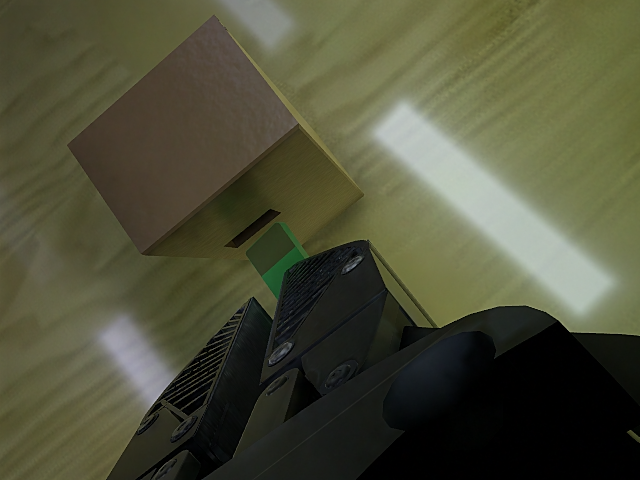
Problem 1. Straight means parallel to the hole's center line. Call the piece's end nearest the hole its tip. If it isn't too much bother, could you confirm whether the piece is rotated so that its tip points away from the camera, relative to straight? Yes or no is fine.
No
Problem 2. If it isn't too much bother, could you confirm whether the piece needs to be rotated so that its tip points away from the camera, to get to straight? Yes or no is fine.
Yes
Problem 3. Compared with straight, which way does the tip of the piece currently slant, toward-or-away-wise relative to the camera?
Toward the camera
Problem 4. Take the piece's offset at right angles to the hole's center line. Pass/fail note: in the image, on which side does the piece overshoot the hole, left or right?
Right
